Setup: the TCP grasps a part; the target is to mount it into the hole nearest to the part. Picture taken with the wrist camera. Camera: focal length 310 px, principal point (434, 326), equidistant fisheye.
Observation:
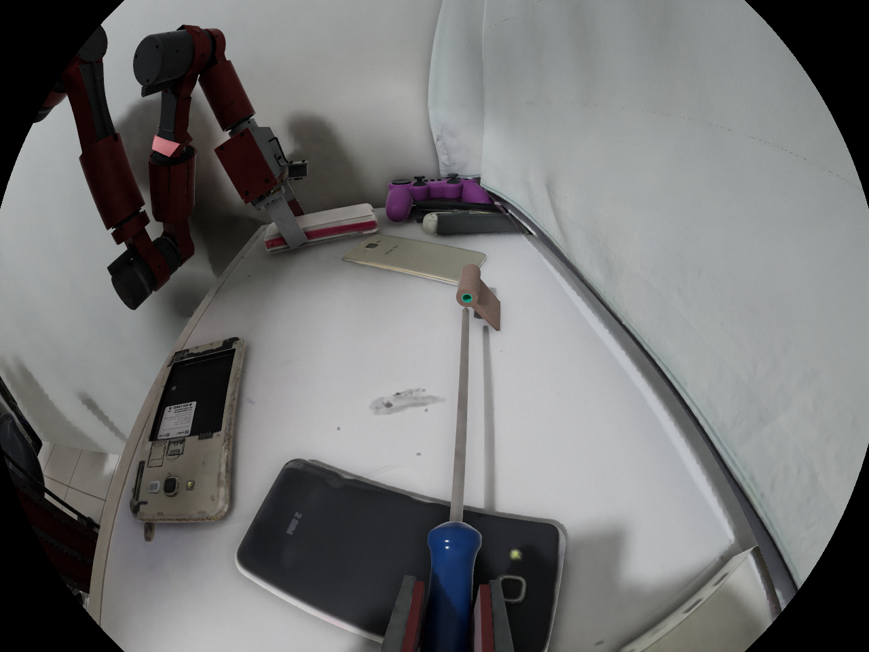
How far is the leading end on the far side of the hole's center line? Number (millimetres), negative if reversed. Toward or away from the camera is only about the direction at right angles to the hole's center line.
-1
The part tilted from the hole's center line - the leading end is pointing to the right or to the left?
left
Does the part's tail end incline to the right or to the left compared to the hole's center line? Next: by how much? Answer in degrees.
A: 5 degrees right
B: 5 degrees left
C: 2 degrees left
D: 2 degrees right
A
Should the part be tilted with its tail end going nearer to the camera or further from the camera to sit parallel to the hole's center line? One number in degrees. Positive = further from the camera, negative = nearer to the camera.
1
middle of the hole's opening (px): (467, 298)
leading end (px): (465, 307)
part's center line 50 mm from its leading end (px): (464, 357)
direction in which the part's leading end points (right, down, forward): [0.09, -0.61, 0.78]
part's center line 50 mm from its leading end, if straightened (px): (457, 358)
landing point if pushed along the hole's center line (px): (467, 297)
